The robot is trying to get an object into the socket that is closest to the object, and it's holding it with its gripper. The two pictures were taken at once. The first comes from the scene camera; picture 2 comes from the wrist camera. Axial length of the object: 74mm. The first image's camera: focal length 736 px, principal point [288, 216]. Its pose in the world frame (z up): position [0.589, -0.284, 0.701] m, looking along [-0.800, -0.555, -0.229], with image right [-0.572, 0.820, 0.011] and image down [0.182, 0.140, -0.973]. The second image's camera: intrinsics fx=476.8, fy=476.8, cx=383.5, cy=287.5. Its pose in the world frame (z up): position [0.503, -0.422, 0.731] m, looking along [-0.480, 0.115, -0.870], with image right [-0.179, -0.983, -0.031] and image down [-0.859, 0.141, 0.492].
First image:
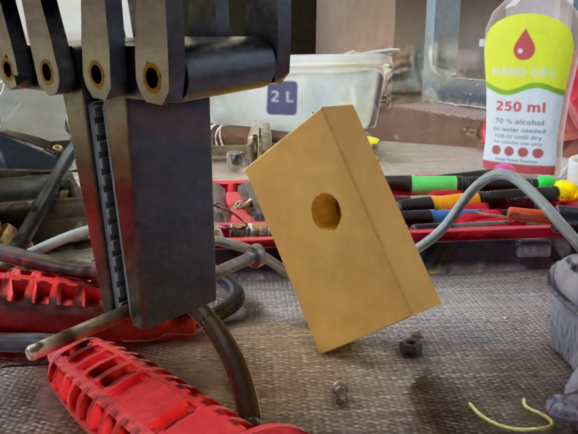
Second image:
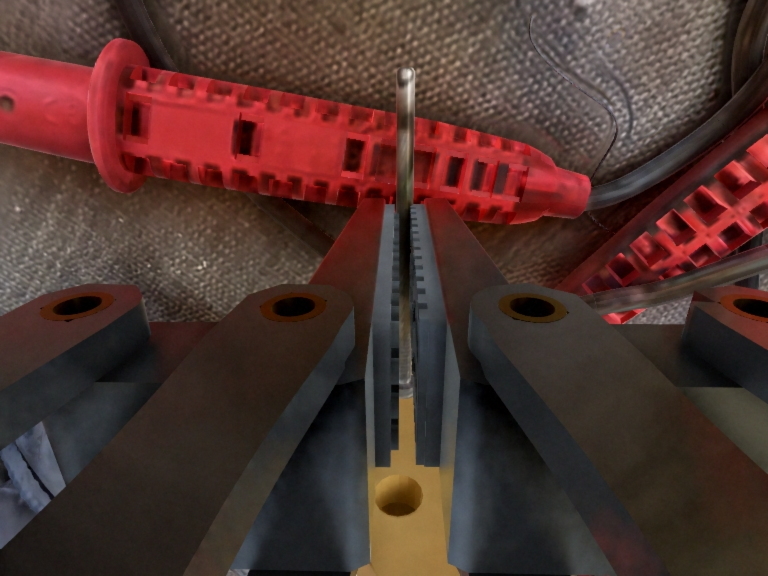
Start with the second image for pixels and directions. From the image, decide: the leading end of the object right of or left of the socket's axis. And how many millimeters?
Right, 0.3 mm
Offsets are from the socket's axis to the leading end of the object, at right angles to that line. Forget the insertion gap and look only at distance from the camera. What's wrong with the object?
Too far from the camera.
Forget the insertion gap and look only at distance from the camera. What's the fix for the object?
Move it toward the camera.
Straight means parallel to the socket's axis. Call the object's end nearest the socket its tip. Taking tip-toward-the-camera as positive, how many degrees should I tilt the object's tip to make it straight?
-7.2 degrees
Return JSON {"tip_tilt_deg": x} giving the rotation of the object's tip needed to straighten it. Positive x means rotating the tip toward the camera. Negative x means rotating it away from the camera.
{"tip_tilt_deg": -7.2}
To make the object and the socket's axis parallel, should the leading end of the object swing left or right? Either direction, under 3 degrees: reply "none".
none
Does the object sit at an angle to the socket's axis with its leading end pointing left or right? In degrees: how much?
Right, 1.4 degrees
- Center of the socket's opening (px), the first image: [325, 212]
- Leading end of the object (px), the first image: [260, 253]
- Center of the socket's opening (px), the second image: [398, 494]
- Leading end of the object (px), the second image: [403, 393]
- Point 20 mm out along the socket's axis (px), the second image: [400, 440]
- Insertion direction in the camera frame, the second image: [-0.01, 0.87, 0.49]
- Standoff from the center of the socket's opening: 27.1 mm
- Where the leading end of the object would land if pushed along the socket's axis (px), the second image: [400, 468]
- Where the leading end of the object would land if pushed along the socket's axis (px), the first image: [324, 237]
